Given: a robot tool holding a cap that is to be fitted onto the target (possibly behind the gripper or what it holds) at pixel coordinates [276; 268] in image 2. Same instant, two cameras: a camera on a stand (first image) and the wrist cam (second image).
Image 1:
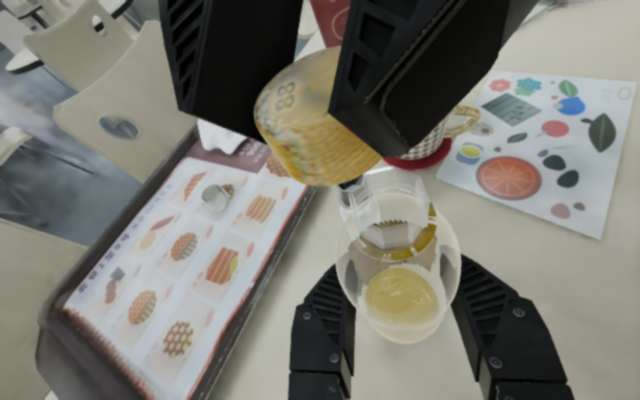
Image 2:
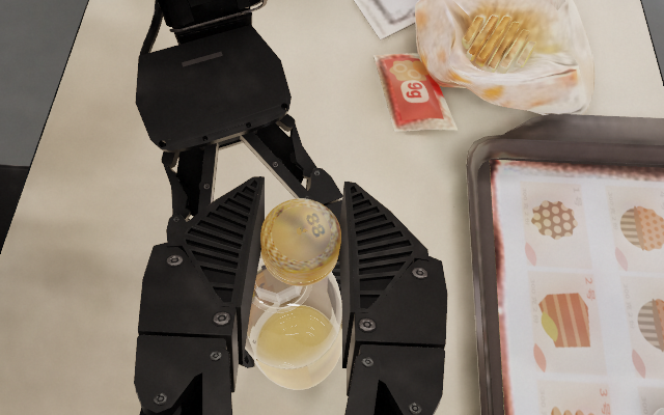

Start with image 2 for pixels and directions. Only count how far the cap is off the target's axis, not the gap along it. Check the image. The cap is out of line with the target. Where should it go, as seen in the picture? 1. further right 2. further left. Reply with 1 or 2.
2
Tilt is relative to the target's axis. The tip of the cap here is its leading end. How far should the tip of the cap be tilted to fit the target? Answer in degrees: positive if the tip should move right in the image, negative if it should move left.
+5°
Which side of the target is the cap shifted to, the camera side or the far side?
The camera side, 3 mm.
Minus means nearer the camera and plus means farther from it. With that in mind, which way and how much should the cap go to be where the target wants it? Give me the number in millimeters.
+3 mm
